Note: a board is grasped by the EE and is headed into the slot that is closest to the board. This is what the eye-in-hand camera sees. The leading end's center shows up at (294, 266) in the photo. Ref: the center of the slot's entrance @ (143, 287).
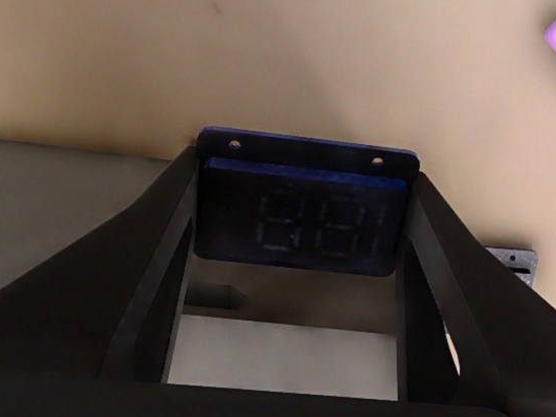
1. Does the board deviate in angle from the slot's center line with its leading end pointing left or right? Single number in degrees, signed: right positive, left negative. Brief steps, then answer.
Leading end at (294, 266)
30 mm back along its center line: (310, 152)
If it were straight, that would be at (313, 138)
The difference has a component of 3.8 px left
At about 5.02 px/mm, that's 3.8 / 5.02 = 0.8 mm
Its tail end leans asin(0.8 / 30) = 2° that way, so its leading end points right
Final answer: 2

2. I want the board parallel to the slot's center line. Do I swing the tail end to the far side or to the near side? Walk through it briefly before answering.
If it were straight, the board would be seen about 61° from end-on
It's seen about 48° from end-on
Its tail end leans 61 - 48 = 13° to the near side, so its leading end points to the far side
Final answer: Far side
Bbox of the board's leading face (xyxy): [193, 253, 391, 278]
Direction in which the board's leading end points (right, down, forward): [-0.17, 0.78, 0.60]
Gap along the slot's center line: 10.2 mm
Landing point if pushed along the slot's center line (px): (288, 306)
